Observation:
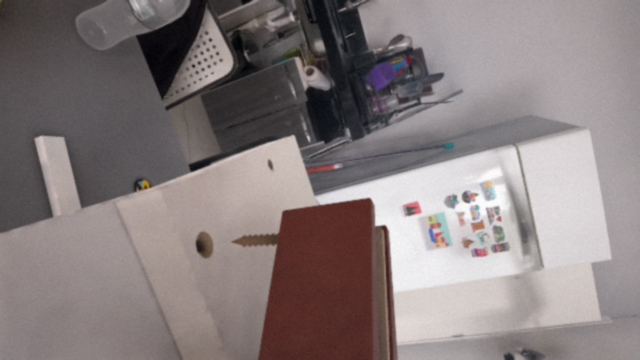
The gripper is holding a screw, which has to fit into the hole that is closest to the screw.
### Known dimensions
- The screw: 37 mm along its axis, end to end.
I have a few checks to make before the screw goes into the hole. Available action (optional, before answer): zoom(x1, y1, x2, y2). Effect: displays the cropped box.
zoom(180, 190, 290, 300)
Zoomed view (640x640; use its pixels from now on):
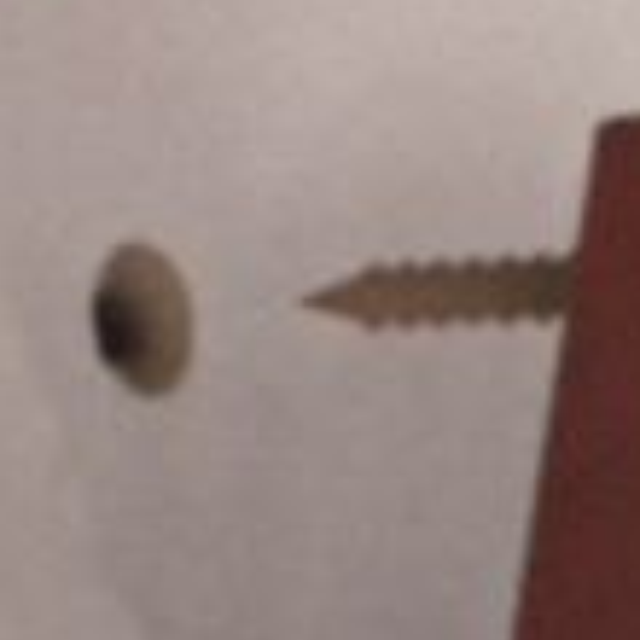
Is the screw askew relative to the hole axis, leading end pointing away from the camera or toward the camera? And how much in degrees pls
Away, 1°
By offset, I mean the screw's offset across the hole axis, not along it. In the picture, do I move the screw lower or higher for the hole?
Move it higher in the picture.
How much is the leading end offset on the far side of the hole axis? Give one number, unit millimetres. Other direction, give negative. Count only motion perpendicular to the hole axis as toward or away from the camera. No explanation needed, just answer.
3.8
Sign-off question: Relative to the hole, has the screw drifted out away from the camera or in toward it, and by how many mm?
Out away from the camera, 3.8 mm
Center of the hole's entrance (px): (144, 319)
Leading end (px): (292, 302)
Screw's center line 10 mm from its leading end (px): (472, 292)
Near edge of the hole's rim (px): (101, 329)
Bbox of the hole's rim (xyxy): [100, 253, 186, 386]
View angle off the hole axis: 53°
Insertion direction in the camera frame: [-0.92, 0.24, 0.29]
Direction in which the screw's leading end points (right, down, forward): [-0.94, 0.10, 0.32]
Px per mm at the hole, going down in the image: 20.7
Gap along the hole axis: 5.8 mm
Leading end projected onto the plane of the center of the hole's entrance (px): (195, 324)
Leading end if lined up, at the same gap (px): (245, 296)
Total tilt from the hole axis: 8°
